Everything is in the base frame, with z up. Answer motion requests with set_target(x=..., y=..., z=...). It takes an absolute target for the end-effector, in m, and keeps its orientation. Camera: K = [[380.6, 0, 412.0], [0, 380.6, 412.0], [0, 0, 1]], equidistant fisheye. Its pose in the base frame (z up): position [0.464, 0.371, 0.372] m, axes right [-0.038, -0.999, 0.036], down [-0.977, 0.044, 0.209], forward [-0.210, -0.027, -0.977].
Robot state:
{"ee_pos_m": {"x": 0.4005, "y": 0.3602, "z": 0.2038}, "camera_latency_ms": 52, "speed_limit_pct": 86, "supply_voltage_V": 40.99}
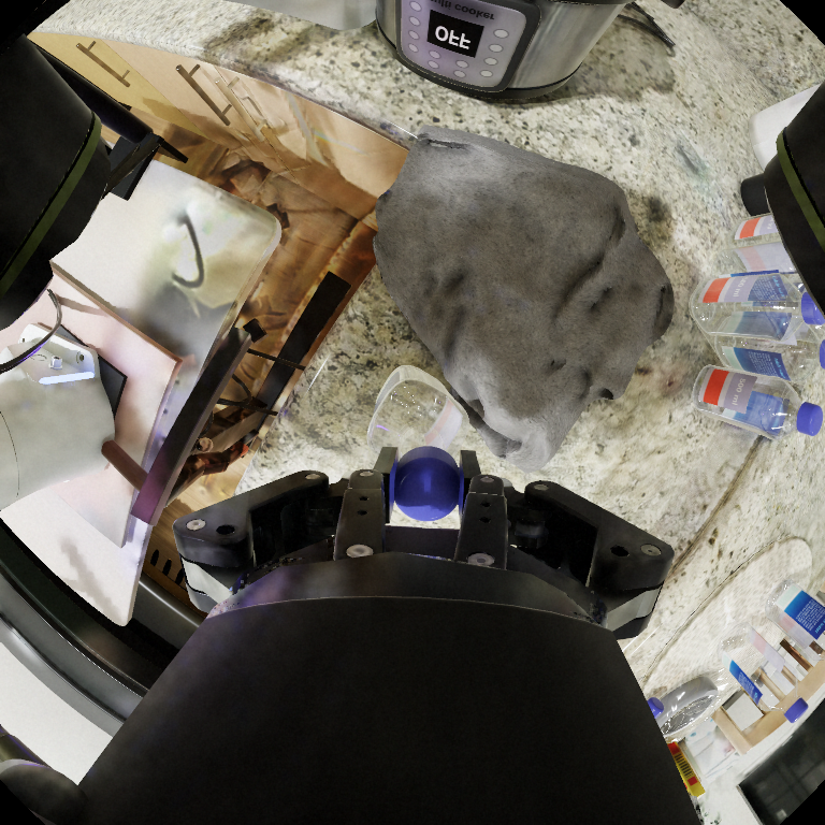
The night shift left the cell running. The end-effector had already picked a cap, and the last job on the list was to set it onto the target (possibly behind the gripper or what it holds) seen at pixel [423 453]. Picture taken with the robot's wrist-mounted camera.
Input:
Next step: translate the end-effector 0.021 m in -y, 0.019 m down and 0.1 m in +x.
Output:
set_target(x=0.5005, y=0.3392, z=0.1848)

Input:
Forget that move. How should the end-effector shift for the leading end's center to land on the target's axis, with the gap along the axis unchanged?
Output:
set_target(x=0.4022, y=0.3601, z=0.2038)

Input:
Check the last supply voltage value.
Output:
40.99 V
